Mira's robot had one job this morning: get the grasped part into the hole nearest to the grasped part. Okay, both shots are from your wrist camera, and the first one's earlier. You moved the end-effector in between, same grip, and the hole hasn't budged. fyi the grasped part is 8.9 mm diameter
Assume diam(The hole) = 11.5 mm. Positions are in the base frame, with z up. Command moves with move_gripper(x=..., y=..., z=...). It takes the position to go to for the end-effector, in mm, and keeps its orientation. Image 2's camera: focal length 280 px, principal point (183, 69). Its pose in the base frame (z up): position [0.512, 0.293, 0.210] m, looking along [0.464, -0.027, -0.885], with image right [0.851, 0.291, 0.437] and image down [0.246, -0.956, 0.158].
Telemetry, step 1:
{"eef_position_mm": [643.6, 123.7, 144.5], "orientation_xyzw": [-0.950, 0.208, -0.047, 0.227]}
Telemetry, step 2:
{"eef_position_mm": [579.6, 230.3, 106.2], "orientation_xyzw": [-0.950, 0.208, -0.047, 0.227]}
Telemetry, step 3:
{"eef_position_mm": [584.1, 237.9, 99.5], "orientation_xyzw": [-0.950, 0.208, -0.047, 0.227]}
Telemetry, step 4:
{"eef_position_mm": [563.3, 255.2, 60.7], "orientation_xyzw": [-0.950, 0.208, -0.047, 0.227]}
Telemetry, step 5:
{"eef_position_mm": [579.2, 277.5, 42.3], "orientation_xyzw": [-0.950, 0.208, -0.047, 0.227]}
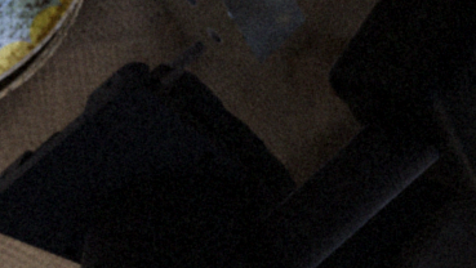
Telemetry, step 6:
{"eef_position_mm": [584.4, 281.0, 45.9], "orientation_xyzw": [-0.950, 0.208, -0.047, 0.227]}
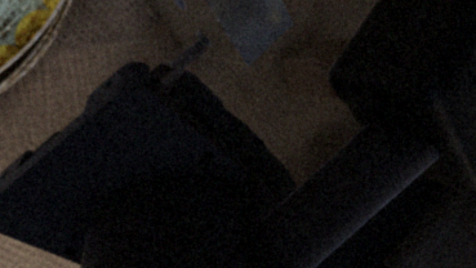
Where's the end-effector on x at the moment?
584.4 mm
